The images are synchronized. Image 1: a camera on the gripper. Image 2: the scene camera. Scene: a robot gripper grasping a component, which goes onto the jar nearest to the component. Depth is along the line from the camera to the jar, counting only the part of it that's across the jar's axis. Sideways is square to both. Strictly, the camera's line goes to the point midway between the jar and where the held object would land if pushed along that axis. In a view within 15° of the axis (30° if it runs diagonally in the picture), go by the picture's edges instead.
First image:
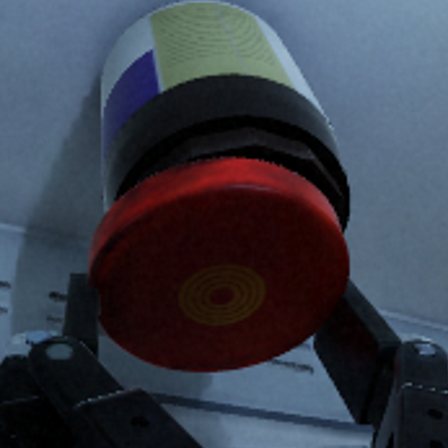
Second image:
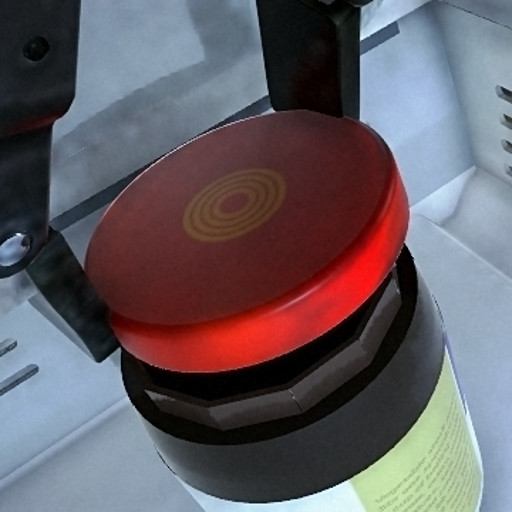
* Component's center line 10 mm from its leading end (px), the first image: (221, 293)
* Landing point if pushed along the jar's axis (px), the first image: (214, 251)
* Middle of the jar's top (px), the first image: (237, 242)
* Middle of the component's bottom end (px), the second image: (255, 244)
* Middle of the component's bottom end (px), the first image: (216, 263)
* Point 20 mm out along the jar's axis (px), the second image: (214, 208)
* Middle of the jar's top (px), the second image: (253, 282)
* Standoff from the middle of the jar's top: 4.5 mm
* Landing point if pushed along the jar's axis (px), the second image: (263, 259)
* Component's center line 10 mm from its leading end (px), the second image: (236, 207)
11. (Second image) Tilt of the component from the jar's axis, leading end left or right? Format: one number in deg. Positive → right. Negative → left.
1
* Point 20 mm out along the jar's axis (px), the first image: (250, 300)
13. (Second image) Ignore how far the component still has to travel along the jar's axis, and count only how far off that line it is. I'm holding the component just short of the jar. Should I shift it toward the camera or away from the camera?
I should shift it toward the camera.
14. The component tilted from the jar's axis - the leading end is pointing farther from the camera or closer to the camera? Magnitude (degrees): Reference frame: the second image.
Closer, 1°
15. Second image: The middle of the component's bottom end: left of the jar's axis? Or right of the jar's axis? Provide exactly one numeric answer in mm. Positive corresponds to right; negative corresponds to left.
3.9
